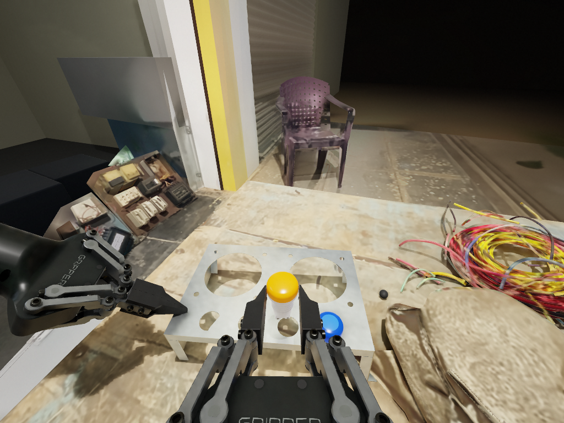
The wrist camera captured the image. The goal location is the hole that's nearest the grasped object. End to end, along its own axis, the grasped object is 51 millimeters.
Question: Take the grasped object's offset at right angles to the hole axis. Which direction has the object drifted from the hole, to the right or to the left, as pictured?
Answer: It has drifted to the left.
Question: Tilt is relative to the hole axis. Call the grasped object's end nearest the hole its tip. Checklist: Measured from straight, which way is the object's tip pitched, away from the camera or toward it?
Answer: The tip is pitched 3° away from the camera.
